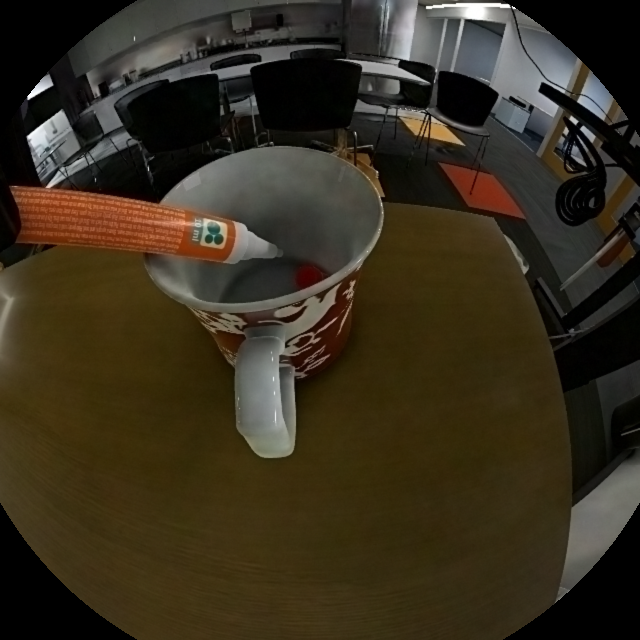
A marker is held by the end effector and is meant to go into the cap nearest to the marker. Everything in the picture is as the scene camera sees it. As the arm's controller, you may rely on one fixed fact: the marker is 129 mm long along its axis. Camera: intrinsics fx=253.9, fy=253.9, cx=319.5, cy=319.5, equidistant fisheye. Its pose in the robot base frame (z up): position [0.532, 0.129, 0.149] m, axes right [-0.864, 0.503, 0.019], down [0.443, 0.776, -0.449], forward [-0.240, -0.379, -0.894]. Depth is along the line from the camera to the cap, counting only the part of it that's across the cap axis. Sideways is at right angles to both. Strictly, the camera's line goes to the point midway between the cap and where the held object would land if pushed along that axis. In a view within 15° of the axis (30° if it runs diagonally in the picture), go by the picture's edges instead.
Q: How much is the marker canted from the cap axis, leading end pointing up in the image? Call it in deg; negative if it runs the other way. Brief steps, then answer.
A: Leading end at [281, 253]
50 mm back along its center line: [177, 232]
If it were straight, that would be at [183, 219]
The difference has a component of 13.9 px down in the image
At about 2.96 px/mm, that's 13.9 / 2.96 = 4.7 mm
Its back end leans asin(4.7 / 50) = 5° that way, so its leading end points up in the image
Final answer: 5
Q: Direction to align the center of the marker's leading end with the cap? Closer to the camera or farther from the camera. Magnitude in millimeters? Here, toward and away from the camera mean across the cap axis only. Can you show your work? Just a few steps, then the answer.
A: Leading end at [281, 253], cap at [306, 277]
Gap along the axis ≈ 29.6 mm
Pushed straight in, it lands at [317, 267]
Its miss has a component of 6.9 px closer to the camera
Scale that way ≈ 1.42 px/mm
Offset = 6.9 / 1.42 = 4.9 mm
Final answer: farther, 4.9 mm
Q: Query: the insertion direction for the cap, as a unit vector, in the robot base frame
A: [-0.65, 0.00, -0.76]
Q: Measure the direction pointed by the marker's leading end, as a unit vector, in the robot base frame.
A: [-0.73, 0.01, -0.68]
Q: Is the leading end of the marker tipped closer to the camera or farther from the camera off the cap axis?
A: closer
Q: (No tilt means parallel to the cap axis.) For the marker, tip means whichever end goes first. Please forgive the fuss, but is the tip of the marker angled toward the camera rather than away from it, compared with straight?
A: Yes
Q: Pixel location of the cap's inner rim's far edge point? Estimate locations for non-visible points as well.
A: [297, 274]
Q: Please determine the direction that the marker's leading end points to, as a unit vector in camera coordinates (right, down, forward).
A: [0.62, -0.01, 0.78]
